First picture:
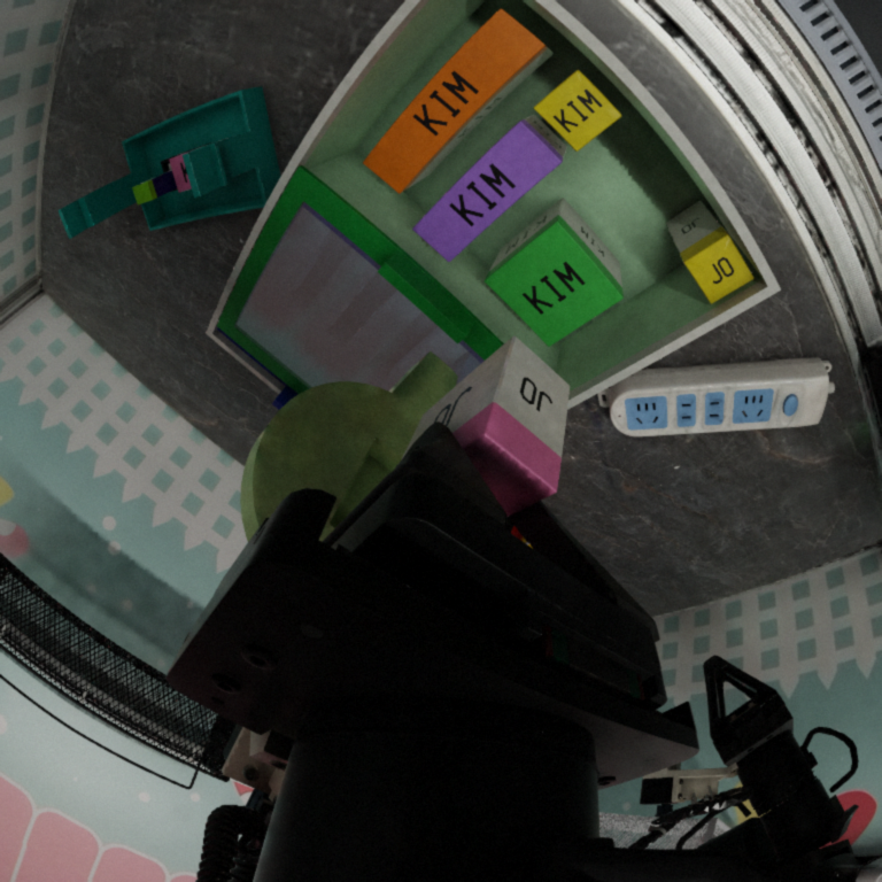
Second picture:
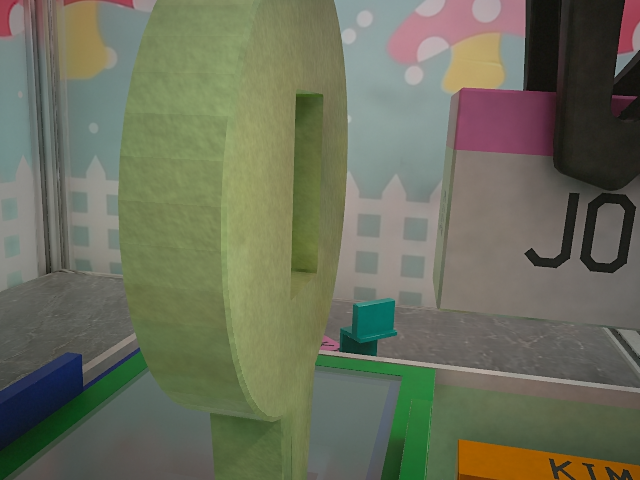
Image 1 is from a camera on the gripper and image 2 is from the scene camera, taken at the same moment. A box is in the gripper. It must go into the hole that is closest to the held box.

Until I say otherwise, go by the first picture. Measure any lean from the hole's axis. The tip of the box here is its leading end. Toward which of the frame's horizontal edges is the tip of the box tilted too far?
Toward the bottom edge
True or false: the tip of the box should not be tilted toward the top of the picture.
False
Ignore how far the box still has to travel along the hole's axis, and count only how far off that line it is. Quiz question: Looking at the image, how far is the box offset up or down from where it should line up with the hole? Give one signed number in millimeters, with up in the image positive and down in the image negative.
-3 mm
